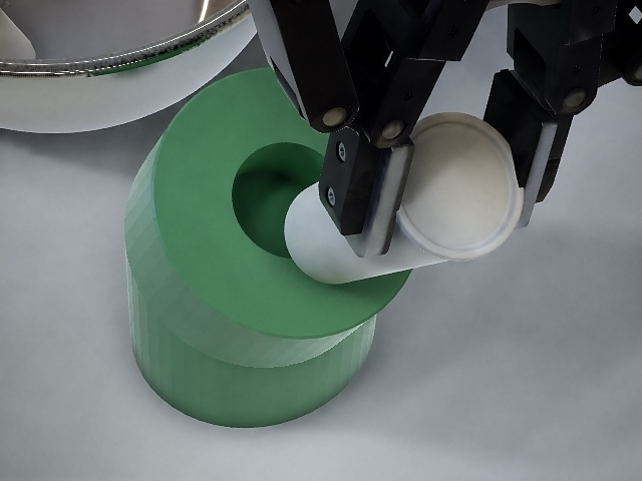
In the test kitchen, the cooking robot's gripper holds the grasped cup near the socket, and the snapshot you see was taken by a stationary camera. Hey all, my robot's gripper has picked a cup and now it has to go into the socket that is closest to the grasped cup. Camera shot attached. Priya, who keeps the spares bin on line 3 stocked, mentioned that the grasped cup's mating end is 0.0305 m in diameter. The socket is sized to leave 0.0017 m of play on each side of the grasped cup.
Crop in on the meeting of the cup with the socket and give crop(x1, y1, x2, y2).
crop(150, 40, 520, 410)
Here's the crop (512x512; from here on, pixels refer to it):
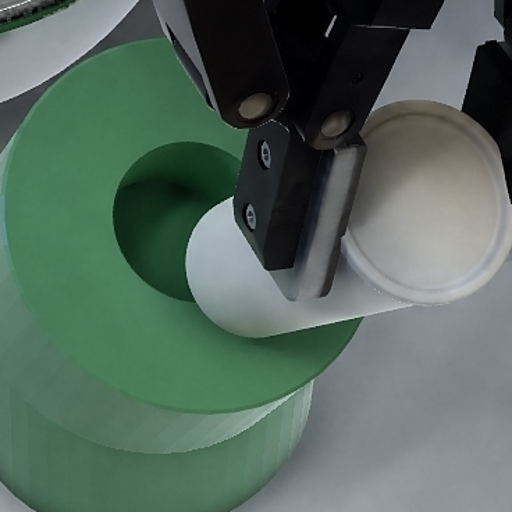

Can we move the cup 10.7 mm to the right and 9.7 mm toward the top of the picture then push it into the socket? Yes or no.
No. That move goes the wrong way. Swing the cup's back end 6 degrees to the left and 7 degrees toward the top of the picture, pivoting on its leading end. Shift the cup 10.7 mm to the left and 9.7 mm toward the top of the picture. Then guide it straight in.
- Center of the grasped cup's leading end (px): (250, 267)
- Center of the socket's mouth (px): (194, 221)
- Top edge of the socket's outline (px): (194, 142)
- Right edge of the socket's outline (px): (275, 229)
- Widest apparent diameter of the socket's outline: 169 px
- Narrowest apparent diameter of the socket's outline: 154 px
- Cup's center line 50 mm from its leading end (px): (358, 226)
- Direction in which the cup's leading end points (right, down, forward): [-0.39, 0.15, 0.91]
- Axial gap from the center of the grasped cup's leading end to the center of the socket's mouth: 3.4 mm
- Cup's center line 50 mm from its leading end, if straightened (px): (330, 192)
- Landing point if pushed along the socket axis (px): (245, 272)
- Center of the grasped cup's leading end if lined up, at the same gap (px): (199, 216)
